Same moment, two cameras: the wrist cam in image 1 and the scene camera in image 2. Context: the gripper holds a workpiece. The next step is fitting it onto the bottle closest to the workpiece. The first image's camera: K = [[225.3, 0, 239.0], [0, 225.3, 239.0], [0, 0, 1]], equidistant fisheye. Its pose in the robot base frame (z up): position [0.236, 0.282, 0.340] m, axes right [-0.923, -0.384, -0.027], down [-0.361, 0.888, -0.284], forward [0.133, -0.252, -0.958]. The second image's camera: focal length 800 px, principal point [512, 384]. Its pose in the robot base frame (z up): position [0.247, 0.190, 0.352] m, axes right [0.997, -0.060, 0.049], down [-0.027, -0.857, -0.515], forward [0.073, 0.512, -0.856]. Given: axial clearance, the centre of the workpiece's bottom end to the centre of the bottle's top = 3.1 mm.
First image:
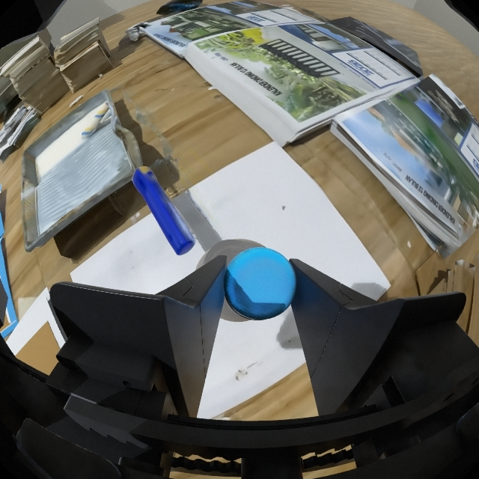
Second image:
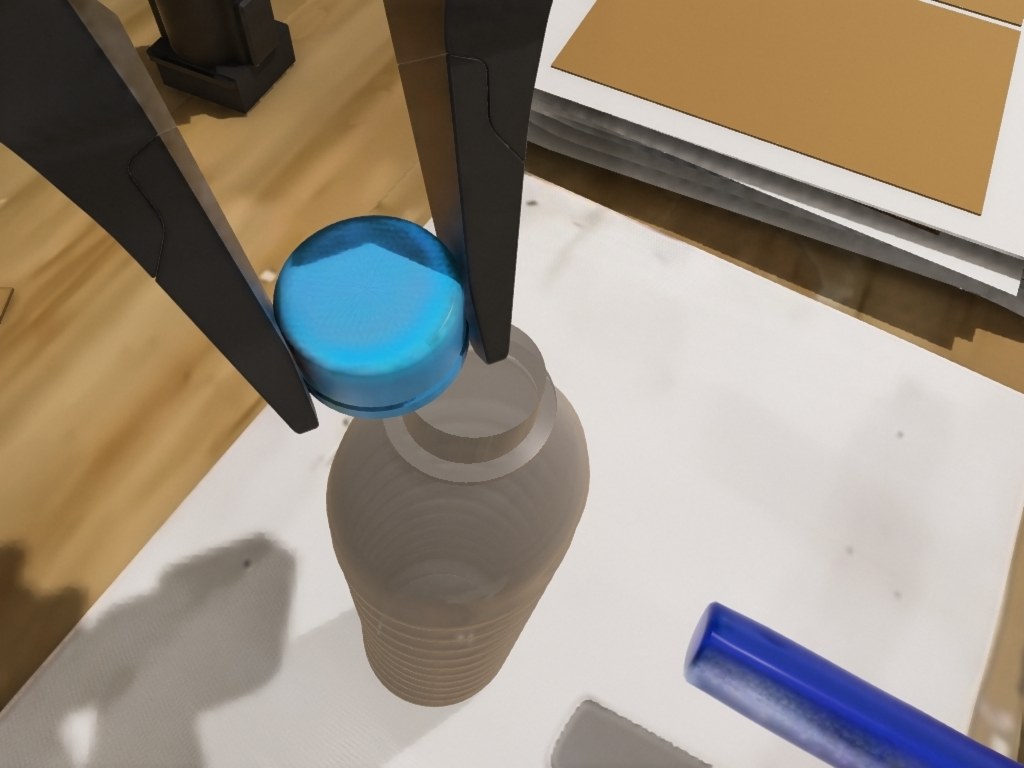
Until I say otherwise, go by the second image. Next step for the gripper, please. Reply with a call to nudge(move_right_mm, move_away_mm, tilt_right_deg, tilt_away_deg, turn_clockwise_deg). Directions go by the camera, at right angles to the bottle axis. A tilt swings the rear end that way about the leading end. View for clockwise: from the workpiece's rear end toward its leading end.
nudge(16.4, -7.1, 3, 5, 0)
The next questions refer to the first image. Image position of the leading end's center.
[257, 287]
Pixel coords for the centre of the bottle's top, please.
[230, 263]
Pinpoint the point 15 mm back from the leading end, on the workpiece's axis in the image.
[261, 282]
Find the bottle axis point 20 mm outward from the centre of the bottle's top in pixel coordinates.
[227, 255]
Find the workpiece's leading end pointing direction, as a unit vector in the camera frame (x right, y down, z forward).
[-0.05, 0.34, 0.94]
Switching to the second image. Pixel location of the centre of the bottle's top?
[474, 373]
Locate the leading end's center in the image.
[380, 337]
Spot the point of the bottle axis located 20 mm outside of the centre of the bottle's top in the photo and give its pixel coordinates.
[475, 307]
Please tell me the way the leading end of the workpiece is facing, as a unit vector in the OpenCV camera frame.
[0.00, 0.44, 0.90]
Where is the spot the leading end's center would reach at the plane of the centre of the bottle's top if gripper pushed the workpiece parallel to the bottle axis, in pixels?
[382, 347]
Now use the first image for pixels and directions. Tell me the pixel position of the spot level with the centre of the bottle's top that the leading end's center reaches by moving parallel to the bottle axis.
[256, 287]
